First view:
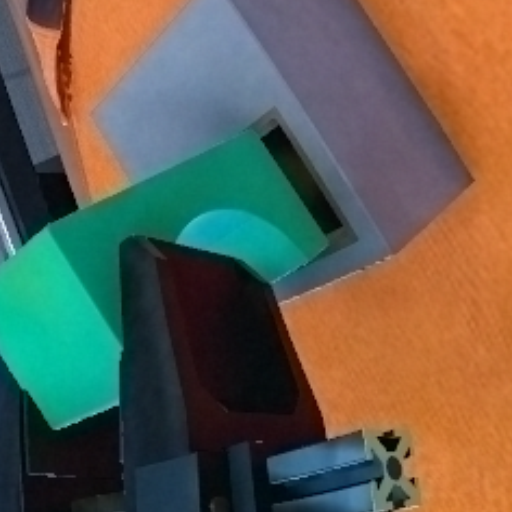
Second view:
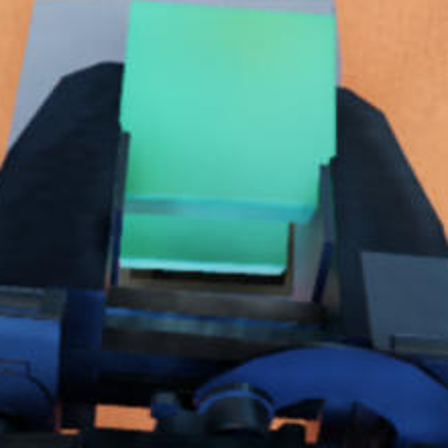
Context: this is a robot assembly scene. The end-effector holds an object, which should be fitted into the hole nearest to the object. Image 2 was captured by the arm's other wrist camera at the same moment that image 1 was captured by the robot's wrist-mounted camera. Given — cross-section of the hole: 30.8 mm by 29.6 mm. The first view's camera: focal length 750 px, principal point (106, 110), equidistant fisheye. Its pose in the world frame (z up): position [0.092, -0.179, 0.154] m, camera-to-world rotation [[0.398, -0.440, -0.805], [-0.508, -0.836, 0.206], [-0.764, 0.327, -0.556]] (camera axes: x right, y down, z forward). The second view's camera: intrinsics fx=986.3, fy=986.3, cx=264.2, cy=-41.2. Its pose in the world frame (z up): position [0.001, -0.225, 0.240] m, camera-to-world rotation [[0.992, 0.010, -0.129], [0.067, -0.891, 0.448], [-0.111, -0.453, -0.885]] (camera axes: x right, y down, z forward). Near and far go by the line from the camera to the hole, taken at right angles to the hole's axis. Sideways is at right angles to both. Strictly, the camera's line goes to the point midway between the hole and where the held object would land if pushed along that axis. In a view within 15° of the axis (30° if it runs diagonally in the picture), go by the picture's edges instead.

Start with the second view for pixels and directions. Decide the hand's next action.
Tilt the object's rear end 12.8° left, pivoting on its leading end. Twist it 2.1° clockwise, as seen from its rear end. Then push it straight in.

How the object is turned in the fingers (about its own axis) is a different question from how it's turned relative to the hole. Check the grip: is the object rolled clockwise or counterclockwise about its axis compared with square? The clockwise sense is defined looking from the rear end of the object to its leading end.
counterclockwise

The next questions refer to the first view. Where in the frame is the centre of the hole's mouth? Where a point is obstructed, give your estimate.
(270, 202)

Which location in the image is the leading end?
(244, 217)

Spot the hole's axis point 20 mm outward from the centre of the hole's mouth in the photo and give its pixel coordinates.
(209, 240)

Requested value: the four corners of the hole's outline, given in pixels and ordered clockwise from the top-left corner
(201, 172), (274, 116), (349, 236), (265, 276)

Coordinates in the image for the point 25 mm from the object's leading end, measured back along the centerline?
(176, 261)

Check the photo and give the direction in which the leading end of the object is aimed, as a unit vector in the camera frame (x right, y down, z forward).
[0.65, -0.23, 0.72]

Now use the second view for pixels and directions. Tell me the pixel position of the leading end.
(205, 194)

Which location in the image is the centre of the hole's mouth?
(212, 206)

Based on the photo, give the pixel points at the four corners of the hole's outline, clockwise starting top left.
(147, 133), (292, 137), (284, 286), (129, 278)

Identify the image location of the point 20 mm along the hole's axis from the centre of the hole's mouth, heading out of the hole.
(195, 181)

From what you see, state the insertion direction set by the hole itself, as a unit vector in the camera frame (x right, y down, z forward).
[0.11, 0.45, 0.88]

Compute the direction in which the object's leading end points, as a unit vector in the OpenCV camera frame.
[-0.11, 0.43, 0.89]

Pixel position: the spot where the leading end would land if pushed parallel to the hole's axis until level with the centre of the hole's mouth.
(212, 205)

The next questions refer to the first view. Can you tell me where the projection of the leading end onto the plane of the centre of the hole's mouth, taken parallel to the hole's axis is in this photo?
(269, 201)
